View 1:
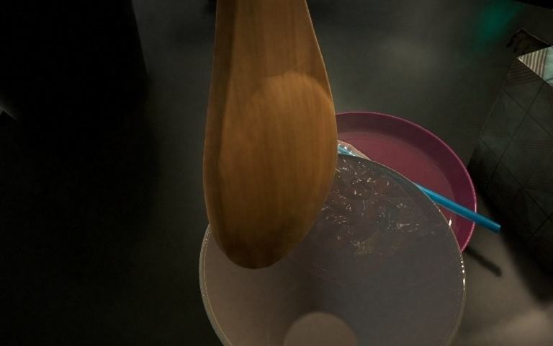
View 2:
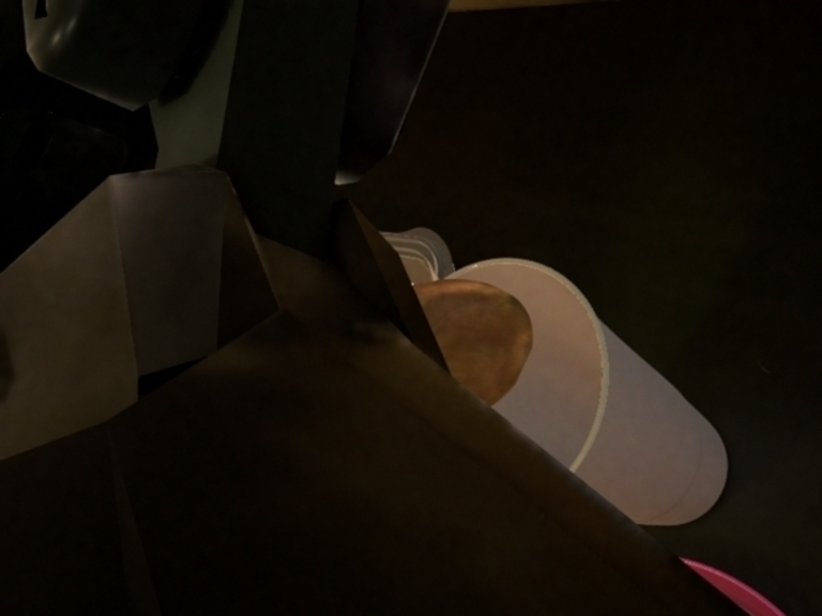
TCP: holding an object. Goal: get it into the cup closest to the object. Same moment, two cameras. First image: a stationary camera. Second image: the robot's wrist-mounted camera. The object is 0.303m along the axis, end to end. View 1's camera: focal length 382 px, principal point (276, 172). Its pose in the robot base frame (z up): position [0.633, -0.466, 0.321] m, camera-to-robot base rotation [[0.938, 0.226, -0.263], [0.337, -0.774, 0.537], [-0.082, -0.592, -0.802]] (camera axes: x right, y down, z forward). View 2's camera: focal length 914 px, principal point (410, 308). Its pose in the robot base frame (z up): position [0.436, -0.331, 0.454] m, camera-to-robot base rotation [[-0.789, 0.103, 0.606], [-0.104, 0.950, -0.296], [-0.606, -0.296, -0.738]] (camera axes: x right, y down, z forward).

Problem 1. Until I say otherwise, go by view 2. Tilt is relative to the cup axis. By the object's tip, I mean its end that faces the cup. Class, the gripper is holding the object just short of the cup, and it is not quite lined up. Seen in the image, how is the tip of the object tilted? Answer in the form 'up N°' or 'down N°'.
up 8°
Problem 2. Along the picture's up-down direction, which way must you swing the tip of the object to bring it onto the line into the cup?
Downward
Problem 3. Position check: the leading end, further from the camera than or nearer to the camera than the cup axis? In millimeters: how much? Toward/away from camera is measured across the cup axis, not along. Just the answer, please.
12.3 mm nearer
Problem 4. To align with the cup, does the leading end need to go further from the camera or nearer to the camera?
Further
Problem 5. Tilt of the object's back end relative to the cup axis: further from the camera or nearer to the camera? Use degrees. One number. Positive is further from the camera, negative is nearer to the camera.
-9
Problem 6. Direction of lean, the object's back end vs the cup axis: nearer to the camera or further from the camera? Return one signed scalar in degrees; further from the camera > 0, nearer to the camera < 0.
-9
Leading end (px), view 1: (280, 253)
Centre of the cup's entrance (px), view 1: (326, 253)
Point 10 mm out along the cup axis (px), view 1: (327, 241)
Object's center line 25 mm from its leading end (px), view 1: (274, 207)
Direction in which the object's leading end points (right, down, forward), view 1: [0.09, 0.75, 0.66]
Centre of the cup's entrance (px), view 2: (482, 383)
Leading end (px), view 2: (518, 362)
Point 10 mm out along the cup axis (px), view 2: (466, 377)
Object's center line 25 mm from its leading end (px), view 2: (484, 358)
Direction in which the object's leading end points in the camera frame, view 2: [0.55, 0.11, 0.83]
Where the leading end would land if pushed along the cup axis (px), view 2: (521, 364)
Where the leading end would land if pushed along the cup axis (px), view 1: (280, 255)
